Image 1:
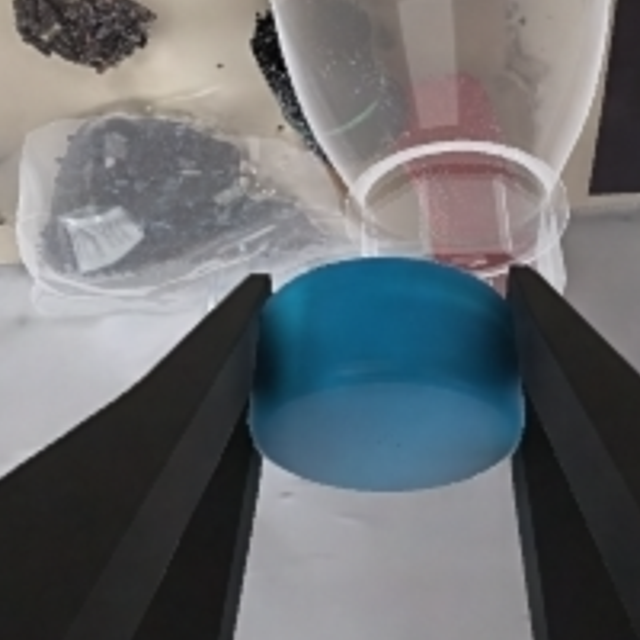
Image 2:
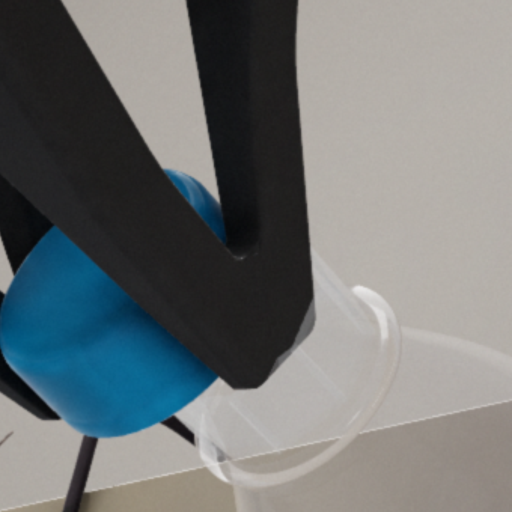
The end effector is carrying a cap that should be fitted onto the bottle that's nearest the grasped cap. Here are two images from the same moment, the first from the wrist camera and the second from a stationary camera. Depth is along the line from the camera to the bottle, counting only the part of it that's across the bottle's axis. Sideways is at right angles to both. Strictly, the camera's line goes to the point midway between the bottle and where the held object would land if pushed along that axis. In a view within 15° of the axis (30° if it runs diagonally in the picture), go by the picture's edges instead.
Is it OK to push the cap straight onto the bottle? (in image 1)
No. Move the cap 9.8 mm right and 2.2 mm closer to the camera. Then push it straight on.
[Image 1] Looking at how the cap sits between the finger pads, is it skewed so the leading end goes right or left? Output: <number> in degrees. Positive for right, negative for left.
-1.1
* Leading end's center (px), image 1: (386, 328)
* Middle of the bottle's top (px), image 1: (462, 302)
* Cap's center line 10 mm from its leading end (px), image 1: (386, 405)
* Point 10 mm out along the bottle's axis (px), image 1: (467, 379)
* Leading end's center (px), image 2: (162, 335)
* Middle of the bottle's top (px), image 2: (236, 323)
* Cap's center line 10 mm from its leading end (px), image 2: (114, 284)
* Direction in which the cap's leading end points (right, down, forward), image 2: [0.58, 0.59, 0.55]
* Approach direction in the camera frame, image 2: [0.59, 0.57, 0.57]
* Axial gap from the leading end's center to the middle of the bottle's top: 2.1 mm
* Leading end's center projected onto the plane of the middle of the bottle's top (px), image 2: (172, 345)
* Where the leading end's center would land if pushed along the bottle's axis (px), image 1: (386, 313)
